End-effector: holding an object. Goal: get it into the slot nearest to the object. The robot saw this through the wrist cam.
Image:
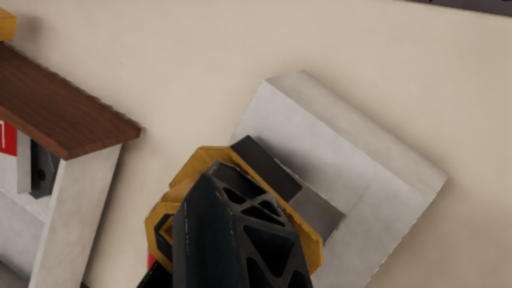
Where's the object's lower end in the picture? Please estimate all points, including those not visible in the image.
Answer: (268, 169)
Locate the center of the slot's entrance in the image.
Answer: (299, 202)
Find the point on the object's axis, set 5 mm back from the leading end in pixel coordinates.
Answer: (262, 174)
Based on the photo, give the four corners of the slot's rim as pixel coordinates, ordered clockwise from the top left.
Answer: (275, 160), (346, 215), (324, 245), (256, 191)
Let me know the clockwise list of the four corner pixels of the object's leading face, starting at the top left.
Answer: (248, 132), (305, 187), (287, 206), (232, 152)
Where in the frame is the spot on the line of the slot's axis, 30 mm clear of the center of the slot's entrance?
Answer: (259, 233)
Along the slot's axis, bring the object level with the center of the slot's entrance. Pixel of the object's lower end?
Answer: (273, 166)
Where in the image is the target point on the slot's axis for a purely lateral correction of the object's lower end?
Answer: (295, 206)
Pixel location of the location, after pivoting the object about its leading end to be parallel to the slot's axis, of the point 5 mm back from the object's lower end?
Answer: (261, 173)
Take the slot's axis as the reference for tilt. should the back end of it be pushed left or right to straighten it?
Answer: left
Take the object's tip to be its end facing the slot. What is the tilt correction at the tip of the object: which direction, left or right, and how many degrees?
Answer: Right, 3.2°
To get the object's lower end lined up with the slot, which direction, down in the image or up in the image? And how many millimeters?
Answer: down, 11 mm
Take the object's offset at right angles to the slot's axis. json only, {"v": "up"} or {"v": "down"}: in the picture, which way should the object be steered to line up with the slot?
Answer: {"v": "down"}
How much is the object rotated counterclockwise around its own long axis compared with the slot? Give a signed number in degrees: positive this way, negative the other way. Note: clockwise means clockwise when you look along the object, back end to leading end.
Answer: -9.7
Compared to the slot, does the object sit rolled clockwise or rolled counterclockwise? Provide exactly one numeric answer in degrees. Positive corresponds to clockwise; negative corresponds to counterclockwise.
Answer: 9.7
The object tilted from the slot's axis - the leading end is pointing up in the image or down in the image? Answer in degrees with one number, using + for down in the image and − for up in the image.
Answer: -3.3
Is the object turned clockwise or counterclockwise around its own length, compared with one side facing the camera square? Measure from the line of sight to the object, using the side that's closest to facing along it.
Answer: counterclockwise
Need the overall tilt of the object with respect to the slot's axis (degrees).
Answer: 4.6°
